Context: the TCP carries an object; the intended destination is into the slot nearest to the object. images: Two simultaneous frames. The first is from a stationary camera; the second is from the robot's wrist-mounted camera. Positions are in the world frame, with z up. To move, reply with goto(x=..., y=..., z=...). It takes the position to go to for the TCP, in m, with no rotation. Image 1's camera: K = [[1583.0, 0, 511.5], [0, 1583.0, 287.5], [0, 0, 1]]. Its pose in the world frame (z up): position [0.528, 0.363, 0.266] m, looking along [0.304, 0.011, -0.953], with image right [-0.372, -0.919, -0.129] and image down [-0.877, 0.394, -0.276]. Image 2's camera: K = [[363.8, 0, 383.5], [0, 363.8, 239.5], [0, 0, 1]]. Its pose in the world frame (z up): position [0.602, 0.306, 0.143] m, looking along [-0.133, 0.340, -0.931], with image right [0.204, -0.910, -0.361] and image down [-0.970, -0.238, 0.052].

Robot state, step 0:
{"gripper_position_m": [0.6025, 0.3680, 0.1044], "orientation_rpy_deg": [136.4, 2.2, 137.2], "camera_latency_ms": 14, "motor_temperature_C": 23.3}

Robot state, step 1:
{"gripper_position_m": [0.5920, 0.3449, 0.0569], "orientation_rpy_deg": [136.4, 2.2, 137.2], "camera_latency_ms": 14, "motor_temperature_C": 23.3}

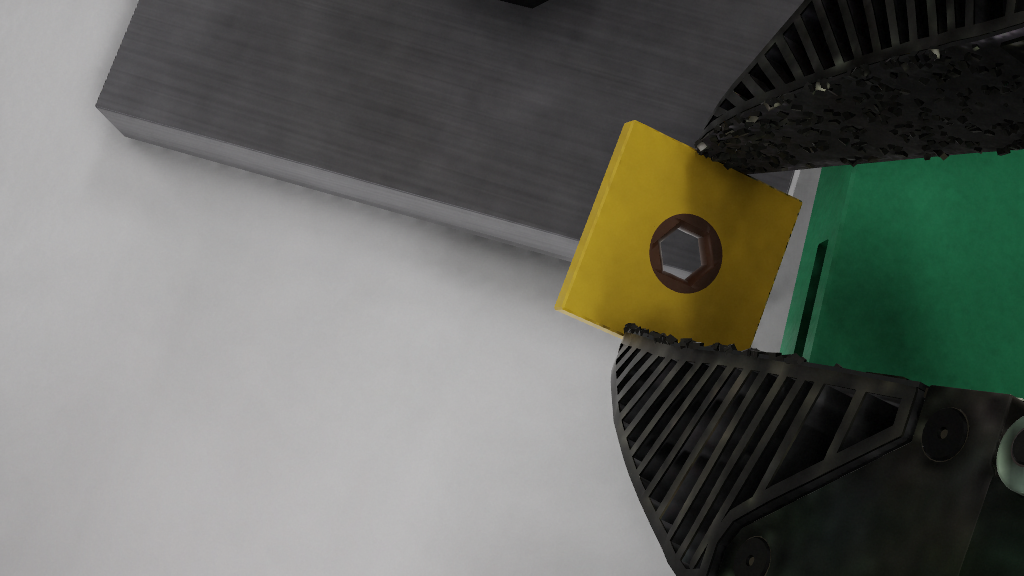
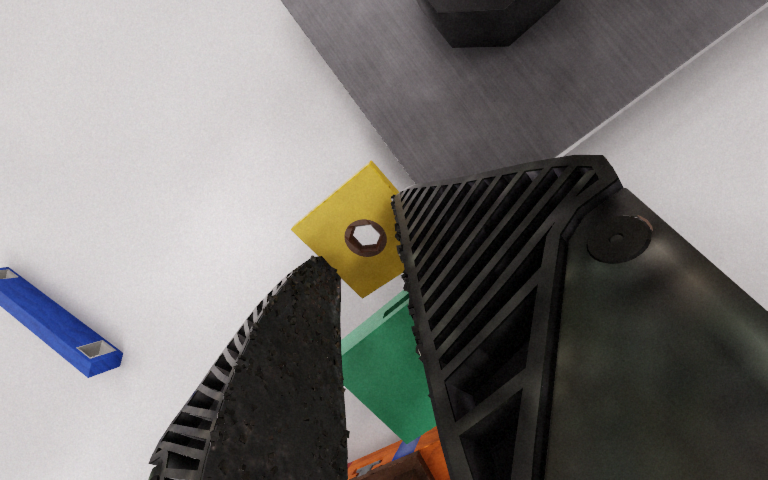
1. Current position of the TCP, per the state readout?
[0.5920, 0.3449, 0.0569]
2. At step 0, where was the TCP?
[0.6025, 0.3680, 0.1044]
